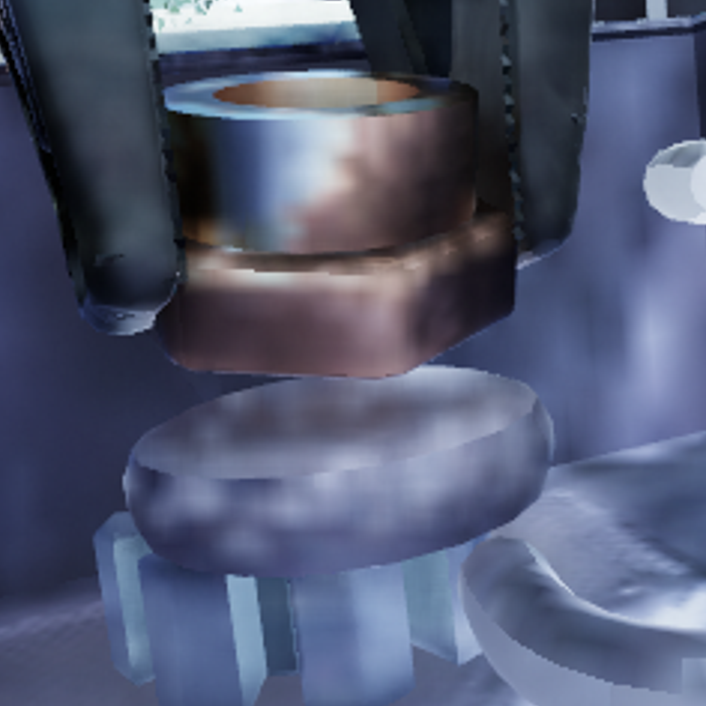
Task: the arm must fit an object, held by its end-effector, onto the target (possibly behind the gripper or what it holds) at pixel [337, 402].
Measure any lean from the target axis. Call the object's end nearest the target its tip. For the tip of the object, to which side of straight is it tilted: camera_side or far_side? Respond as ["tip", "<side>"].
["tip", "far_side"]
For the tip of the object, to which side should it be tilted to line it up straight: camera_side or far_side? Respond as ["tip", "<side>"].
["tip", "camera_side"]
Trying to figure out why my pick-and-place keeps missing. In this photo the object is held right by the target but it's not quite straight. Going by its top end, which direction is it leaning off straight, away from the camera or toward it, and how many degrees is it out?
Toward the camera, 14°
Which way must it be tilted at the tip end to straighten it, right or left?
right
